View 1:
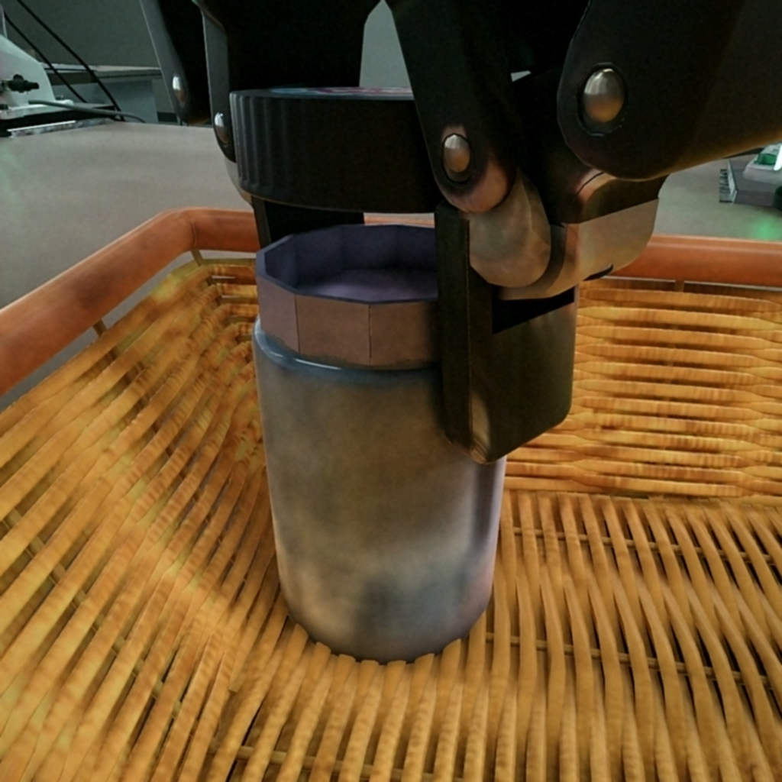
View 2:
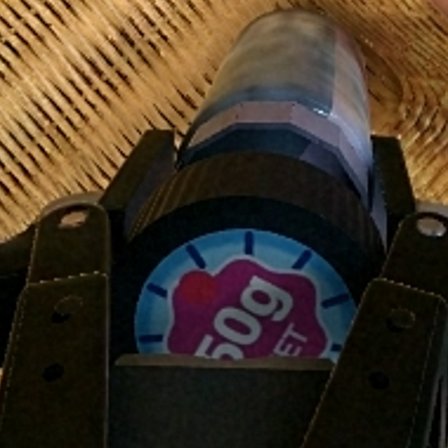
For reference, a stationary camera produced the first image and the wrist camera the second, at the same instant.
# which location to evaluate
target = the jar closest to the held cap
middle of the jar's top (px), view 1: (385, 255)
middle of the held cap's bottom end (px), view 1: (398, 181)
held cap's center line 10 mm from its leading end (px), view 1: (399, 115)
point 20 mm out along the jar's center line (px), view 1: (385, 131)
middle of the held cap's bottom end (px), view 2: (255, 271)
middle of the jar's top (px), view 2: (266, 219)
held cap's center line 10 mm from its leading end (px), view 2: (248, 314)
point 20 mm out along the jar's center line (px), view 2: (250, 292)
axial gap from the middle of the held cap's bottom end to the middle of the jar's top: 12.2 mm
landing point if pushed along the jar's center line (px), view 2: (264, 229)
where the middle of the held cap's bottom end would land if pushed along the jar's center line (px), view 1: (398, 253)
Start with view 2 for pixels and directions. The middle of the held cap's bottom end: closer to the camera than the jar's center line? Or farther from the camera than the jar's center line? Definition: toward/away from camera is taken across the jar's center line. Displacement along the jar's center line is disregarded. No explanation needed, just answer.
farther
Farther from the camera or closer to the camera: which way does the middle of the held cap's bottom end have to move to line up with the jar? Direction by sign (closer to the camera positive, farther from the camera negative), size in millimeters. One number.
+2.5
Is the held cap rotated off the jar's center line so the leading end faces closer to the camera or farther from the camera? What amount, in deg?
closer, 1°
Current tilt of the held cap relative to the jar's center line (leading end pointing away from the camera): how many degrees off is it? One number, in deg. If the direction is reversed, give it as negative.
-1
